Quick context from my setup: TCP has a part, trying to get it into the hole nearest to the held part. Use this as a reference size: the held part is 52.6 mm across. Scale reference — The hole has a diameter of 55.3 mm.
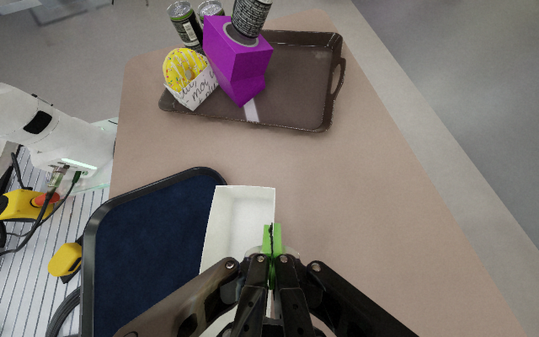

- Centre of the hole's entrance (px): (241, 34)
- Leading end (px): (244, 31)
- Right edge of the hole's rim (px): (256, 41)
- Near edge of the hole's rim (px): (239, 42)
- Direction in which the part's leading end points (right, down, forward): [-0.45, 0.30, 0.84]
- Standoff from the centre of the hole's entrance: 5.8 mm
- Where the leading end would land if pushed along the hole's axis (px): (243, 34)
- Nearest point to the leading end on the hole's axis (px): (242, 30)
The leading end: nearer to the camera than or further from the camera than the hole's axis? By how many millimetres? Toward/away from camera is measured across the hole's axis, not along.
Can't tell exactly from this view: somewhere between 10.0 mm nearer and 4.0 mm further. I'd look again from closer, or from another side.
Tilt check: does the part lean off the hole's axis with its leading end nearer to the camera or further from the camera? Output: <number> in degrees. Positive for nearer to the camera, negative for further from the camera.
-6
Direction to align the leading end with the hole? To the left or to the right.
Left
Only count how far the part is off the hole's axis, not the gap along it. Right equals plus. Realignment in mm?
-3.0 mm
